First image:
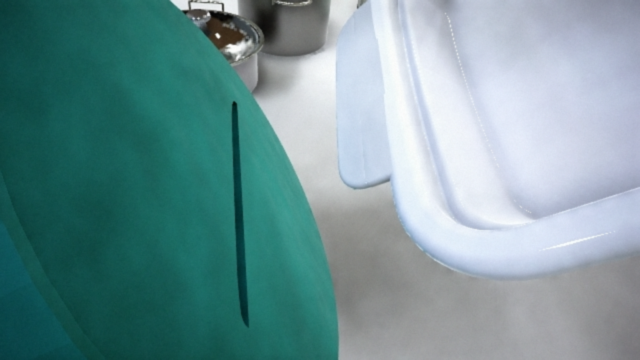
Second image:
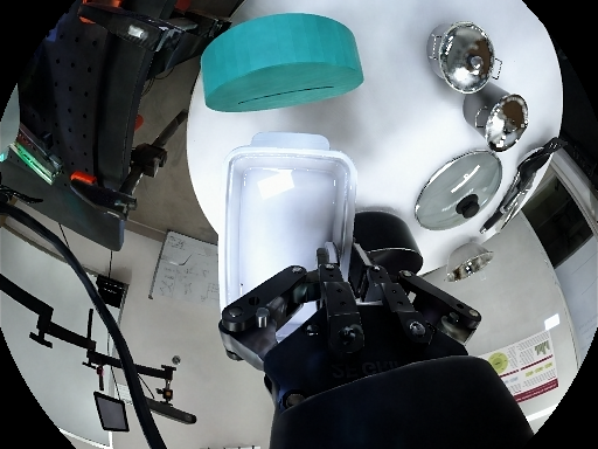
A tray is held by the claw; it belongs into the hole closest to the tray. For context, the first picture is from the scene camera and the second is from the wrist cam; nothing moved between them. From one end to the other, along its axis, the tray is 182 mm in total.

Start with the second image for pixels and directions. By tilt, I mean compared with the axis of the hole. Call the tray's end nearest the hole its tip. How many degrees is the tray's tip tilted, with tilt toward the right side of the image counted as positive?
13°

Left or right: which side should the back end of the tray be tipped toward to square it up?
Right

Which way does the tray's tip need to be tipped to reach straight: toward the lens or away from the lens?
Toward the lens, by 14°.

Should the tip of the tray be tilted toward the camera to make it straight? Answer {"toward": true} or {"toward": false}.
{"toward": true}

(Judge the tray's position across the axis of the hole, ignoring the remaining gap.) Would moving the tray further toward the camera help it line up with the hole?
No

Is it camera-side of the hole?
Yes.
